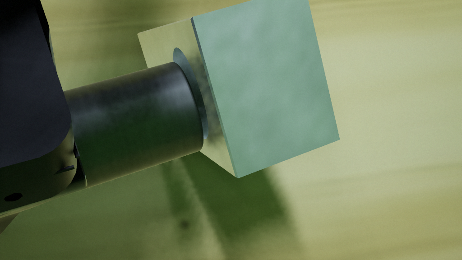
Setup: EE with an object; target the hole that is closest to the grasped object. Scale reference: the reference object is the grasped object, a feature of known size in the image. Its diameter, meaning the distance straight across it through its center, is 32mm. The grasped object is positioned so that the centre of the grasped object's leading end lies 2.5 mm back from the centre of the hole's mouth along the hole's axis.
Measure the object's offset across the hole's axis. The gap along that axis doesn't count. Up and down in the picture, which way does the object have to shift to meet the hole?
Up
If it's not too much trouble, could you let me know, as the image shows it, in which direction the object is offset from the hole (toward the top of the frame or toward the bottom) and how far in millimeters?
Toward the bottom of the frame, 3.7 mm
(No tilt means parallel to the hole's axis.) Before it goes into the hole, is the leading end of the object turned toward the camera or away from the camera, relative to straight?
away
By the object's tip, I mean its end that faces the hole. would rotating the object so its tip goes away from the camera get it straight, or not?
no
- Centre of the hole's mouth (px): x=190, y=93
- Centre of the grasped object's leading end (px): x=186, y=106
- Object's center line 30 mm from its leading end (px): x=100, y=132
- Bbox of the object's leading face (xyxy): [170, 61, 204, 150]
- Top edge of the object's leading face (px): x=172, y=61
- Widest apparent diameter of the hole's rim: 96 px
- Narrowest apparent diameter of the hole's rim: 19 px
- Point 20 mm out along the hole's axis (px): x=134, y=111
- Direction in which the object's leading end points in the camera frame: [0.91, -0.30, 0.29]
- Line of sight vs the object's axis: 77.1°
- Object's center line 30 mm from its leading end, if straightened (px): x=101, y=134
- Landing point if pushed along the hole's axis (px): x=193, y=104
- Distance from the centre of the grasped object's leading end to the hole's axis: 3.8 mm
